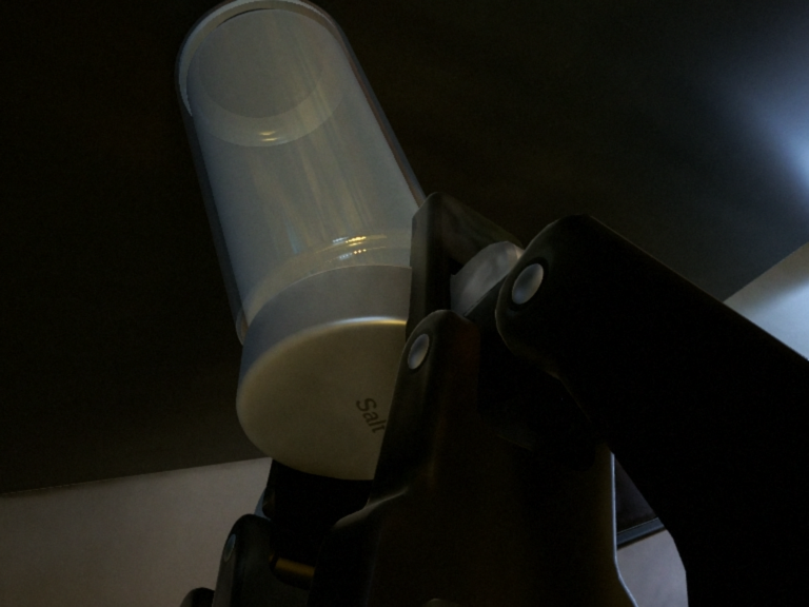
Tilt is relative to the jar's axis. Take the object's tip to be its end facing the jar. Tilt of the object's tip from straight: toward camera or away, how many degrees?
Away, 17°
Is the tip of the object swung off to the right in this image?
Yes.
